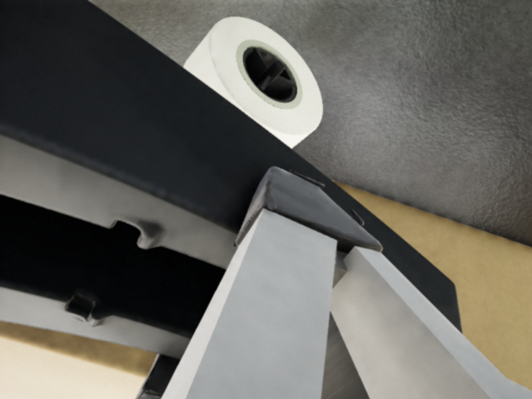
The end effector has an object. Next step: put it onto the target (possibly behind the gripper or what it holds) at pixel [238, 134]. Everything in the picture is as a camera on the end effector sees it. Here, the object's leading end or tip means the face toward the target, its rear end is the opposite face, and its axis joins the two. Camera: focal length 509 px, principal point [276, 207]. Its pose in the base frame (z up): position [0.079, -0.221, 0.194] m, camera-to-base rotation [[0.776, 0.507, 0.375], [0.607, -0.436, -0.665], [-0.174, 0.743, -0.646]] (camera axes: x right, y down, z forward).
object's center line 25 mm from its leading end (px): [187, 244]
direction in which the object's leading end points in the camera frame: [0.15, -0.58, 0.80]
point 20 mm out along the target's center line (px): [224, 176]
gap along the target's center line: 32.4 mm
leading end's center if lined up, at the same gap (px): [214, 206]
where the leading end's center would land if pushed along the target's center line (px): [239, 114]
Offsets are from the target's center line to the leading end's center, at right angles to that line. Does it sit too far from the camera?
No.
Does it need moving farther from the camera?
Yes.
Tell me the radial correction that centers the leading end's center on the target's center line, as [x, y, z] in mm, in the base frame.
[4.8, -7.2, 0.0]
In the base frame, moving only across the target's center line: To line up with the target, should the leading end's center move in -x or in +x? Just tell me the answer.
+x
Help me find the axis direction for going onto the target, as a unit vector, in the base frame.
[0.00, 0.00, -1.00]
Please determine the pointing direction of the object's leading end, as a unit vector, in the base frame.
[0.12, -0.19, -0.97]
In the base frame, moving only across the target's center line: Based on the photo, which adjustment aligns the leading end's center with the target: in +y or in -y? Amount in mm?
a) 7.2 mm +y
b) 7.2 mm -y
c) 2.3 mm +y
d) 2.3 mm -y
b
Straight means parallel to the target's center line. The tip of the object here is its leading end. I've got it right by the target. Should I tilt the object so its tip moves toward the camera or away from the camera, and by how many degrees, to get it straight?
Tip toward the camera, 13°
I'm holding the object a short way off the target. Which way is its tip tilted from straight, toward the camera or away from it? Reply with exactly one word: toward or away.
away
